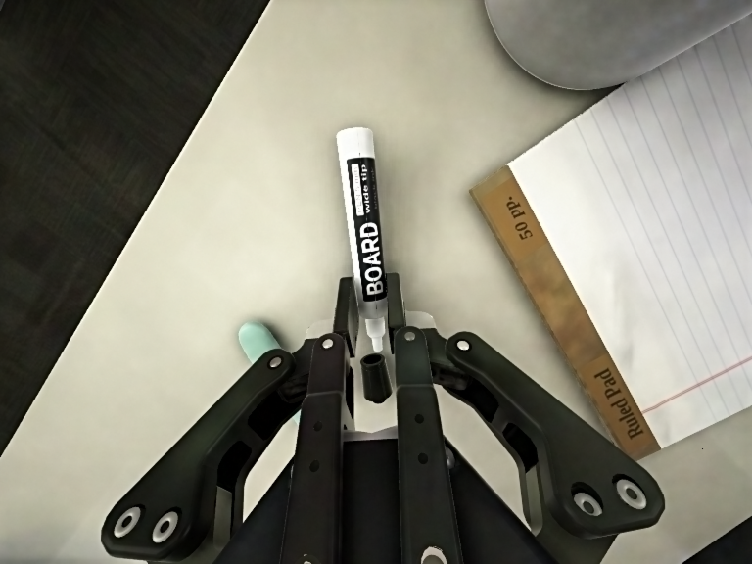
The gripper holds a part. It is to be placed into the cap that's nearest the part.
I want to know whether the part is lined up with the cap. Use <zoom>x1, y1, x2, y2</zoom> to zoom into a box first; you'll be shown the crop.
<zoom>330, 290, 430, 390</zoom>
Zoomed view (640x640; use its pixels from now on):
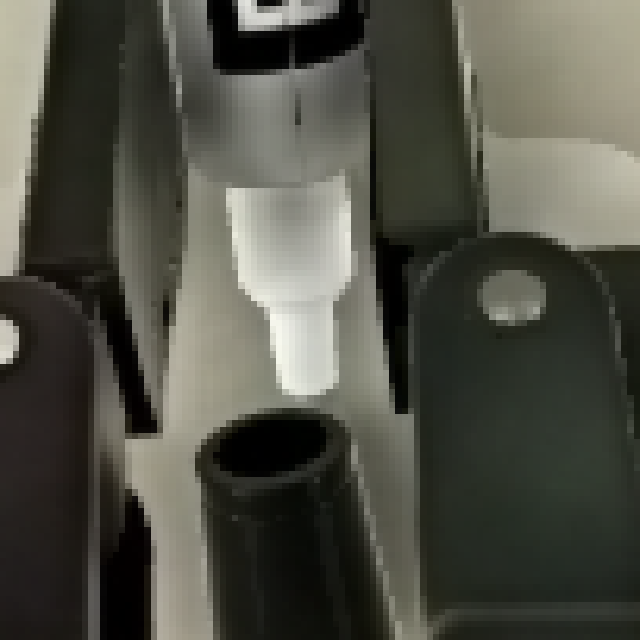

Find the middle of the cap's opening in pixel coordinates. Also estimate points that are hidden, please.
(271, 446)

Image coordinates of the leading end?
(309, 390)

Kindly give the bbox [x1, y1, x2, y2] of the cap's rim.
[215, 417, 327, 477]

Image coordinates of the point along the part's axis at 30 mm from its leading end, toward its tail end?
(276, 89)

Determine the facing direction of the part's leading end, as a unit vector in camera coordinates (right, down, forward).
[0.10, 0.95, 0.28]

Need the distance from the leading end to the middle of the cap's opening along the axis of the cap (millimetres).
6.8 mm

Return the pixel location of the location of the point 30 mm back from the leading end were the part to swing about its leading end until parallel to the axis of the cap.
(258, 82)

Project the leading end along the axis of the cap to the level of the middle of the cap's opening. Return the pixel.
(320, 456)

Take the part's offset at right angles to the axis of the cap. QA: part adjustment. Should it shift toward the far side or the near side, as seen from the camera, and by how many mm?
Far side, 3.5 mm

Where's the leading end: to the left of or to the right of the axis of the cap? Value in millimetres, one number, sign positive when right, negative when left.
4.3

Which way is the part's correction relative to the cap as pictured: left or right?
Left

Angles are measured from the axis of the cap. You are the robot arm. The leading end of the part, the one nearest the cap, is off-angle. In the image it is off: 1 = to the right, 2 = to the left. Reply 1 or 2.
2

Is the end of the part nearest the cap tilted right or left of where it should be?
left

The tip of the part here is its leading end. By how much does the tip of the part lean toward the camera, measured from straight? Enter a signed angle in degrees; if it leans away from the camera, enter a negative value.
-5°

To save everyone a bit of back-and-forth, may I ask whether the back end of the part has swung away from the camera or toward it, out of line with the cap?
Toward
